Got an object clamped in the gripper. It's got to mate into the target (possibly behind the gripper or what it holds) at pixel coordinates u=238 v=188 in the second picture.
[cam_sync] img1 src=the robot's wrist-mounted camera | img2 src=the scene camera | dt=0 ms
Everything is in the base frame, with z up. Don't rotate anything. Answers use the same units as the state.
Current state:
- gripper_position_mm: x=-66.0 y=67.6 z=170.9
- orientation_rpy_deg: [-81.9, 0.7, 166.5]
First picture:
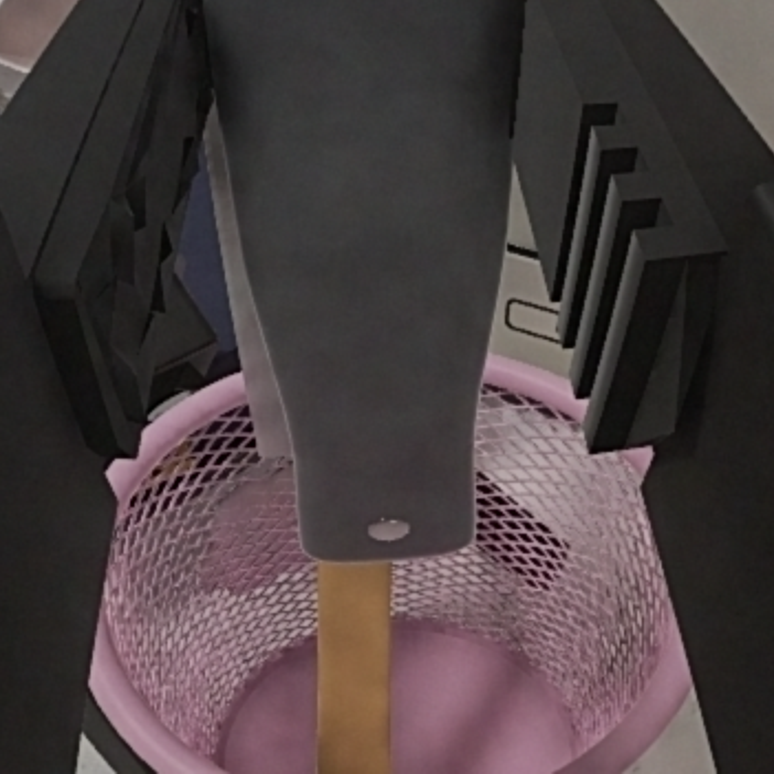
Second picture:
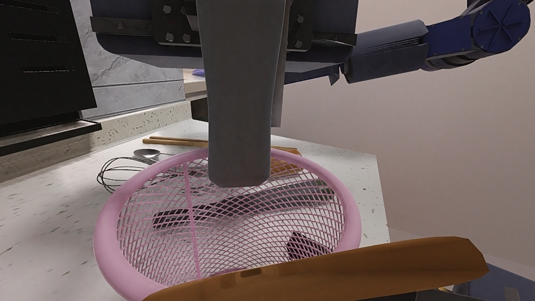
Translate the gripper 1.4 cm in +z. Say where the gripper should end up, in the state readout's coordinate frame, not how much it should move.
x=-66.0 y=67.6 z=184.9
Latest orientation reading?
[-81.9, 0.7, 166.5]
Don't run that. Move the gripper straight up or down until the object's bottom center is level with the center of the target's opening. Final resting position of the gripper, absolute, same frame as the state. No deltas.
x=-66.0 y=67.6 z=168.8
